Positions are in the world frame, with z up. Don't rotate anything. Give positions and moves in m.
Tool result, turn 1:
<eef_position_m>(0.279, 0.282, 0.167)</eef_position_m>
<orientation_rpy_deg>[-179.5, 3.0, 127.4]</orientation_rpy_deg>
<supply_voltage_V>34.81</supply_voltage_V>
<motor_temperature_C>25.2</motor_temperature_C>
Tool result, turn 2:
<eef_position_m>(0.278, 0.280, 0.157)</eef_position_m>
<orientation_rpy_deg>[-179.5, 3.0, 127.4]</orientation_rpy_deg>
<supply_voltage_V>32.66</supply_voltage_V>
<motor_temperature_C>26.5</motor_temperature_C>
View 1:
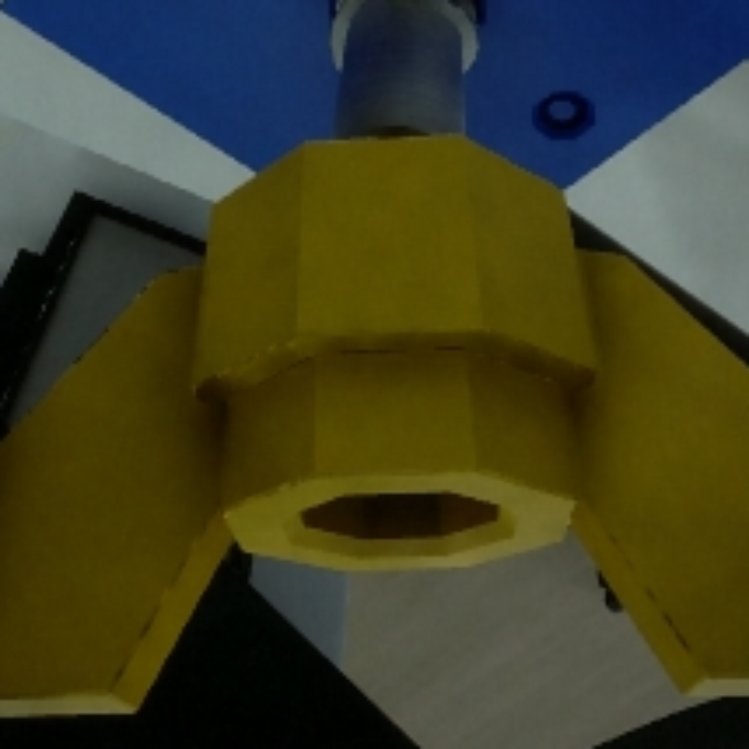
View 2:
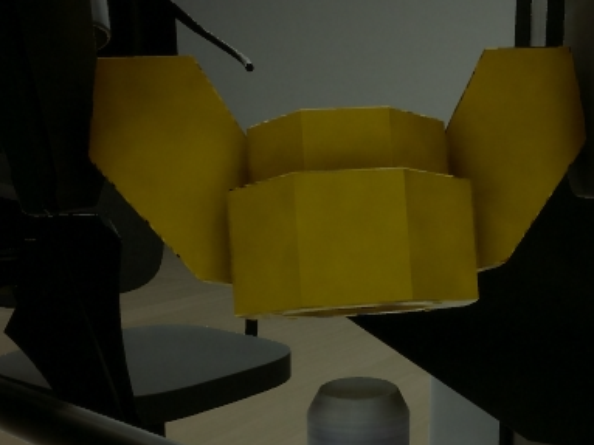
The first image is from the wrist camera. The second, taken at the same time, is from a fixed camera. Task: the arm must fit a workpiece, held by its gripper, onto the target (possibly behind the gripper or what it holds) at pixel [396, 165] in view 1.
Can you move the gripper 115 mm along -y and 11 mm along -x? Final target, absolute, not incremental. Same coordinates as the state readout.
(0.267, 0.165, 0.157)

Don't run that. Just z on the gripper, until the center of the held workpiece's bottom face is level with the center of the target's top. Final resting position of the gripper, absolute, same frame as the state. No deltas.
(0.278, 0.280, 0.145)

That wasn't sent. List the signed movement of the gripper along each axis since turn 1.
(-0.001, -0.002, -0.010)
